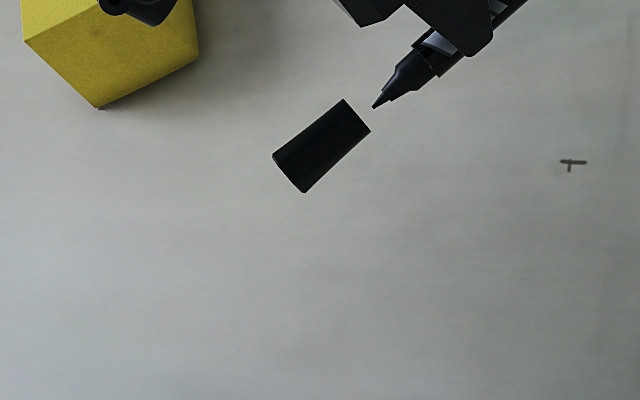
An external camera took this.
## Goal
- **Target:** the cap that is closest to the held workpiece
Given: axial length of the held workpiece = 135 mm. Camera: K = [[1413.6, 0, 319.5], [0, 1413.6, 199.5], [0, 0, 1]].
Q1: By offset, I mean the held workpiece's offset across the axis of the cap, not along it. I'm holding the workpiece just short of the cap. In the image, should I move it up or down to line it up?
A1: up
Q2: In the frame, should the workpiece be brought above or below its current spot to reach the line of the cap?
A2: Above
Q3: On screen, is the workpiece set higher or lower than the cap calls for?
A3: lower
